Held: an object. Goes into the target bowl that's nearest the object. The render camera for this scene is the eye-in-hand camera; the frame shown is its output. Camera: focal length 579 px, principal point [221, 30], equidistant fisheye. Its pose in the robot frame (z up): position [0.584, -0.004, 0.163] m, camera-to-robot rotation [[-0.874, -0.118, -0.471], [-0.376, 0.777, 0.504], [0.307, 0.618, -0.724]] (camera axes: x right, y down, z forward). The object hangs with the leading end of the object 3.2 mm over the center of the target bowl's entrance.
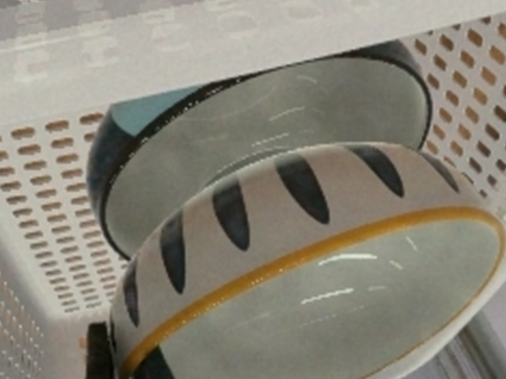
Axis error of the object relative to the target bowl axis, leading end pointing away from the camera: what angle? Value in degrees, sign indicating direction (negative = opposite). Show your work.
If it were straight, the object would be seen about 61° from end-on
It's seen about 56° from end-on
Its back end leans 61 - 56 = 5° toward the camera, so its leading end points away from the camera
=> +5

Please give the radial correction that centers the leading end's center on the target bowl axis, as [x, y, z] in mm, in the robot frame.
[-4.9, -3.6, 0.0]

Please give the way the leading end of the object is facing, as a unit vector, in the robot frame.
[-0.05, 0.06, -1.00]

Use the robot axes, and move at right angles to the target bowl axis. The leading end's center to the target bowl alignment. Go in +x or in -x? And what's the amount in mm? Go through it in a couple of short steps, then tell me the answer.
Move right ≈ 6.0 mm, along [-0.77, -0.64, 0.00]
Move away from the camera ≈ 0.4 mm, along [-0.64, 0.77, 0.00]
x: 6.0 × -0.77 + 0.4 × -0.64 = -4.9 mm
=> 4.9 mm -x

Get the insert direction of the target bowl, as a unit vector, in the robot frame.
[0.00, 0.00, -1.00]

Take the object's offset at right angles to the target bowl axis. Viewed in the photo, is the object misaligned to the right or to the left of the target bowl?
Left

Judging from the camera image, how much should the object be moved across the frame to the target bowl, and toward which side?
6.0 mm toward the right

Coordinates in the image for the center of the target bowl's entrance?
[277, 186]

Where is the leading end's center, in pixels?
[263, 201]

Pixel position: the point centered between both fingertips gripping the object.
[118, 353]

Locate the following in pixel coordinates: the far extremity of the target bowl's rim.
[304, 249]

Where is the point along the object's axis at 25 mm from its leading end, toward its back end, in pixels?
[292, 265]

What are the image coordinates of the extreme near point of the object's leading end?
[242, 156]

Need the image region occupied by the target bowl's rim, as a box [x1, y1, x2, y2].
[108, 59, 428, 274]

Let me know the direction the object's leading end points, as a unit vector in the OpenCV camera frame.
[-0.28, -0.56, 0.78]

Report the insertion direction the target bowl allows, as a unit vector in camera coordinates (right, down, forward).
[-0.31, -0.62, 0.72]

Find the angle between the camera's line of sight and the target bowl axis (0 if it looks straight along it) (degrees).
60

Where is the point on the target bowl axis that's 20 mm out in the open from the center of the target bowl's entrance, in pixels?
[301, 237]

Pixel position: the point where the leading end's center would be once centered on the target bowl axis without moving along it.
[281, 194]

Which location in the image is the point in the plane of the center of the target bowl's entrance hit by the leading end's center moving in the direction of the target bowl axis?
[260, 193]
